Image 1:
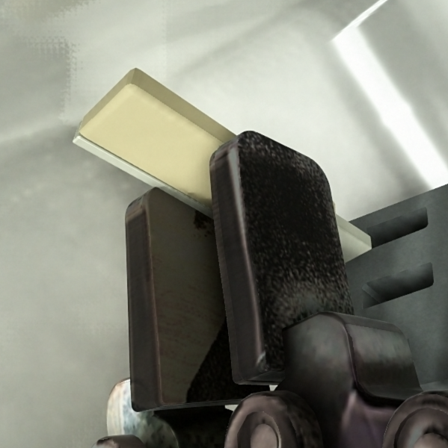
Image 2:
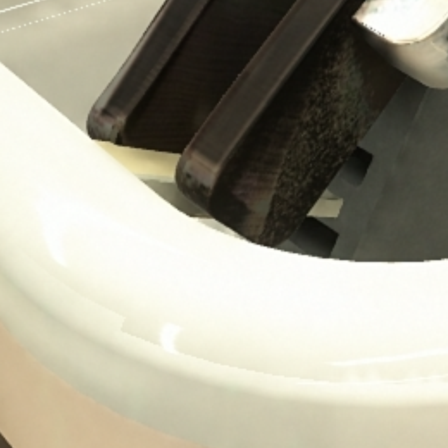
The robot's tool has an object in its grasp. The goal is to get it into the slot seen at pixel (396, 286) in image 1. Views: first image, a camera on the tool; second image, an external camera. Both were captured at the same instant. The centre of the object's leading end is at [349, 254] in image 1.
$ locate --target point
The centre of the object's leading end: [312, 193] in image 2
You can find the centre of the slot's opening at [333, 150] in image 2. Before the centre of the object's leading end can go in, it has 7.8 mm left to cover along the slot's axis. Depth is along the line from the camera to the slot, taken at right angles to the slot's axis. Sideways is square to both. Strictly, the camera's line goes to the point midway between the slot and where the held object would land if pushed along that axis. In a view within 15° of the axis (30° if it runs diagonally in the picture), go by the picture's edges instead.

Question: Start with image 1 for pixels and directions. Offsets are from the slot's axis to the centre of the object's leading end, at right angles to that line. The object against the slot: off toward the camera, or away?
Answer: away
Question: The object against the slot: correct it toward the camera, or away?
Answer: toward the camera
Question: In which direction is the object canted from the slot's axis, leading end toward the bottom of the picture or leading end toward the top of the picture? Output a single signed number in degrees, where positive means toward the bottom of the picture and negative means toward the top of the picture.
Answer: -7
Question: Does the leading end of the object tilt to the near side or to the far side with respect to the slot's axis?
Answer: Near side
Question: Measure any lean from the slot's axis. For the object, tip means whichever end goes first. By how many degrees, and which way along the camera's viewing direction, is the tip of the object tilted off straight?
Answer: 4° toward the camera
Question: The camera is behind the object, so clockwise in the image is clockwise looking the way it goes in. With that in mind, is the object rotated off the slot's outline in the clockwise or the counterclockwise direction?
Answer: It's rotated off in the counterclockwise direction.
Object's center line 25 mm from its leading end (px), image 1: [257, 199]
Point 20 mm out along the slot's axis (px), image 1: [342, 237]
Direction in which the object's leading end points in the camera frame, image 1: [0.67, 0.45, 0.59]
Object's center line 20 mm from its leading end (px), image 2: [232, 185]
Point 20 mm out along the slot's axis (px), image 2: [244, 135]
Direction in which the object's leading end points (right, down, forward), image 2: [0.52, 0.07, 0.85]
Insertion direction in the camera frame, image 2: [0.63, 0.10, 0.77]
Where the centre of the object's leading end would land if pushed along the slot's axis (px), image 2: [345, 197]
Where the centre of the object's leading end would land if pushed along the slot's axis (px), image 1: [369, 272]
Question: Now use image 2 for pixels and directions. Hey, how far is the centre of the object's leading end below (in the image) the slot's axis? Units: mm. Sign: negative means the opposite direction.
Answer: 7
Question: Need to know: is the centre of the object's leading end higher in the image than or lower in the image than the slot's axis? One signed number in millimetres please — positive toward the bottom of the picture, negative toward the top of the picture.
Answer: 7
